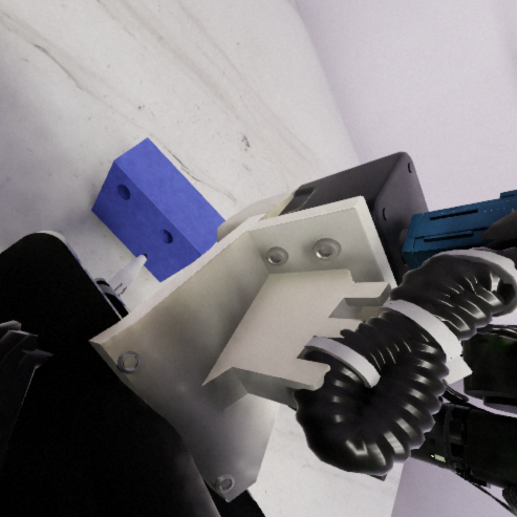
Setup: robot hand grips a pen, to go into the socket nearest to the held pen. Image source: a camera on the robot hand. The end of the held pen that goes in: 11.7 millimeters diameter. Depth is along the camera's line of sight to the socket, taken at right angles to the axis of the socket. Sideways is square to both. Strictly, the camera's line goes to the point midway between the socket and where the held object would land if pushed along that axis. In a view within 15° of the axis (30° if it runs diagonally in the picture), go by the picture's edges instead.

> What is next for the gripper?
Swing the pen's tail end 7° away from the viewer, pivoting on its leading end. Move the pen 2.1 mm toward the viewer. Then slide it straight in.

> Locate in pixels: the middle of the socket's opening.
(165, 236)

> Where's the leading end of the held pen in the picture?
(146, 254)

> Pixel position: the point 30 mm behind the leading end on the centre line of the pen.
(122, 279)

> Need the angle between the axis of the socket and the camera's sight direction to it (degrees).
52°

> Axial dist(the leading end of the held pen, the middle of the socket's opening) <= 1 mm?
no

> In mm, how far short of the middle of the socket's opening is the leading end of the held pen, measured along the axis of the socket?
21.4 mm

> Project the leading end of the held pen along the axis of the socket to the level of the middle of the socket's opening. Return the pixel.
(164, 237)
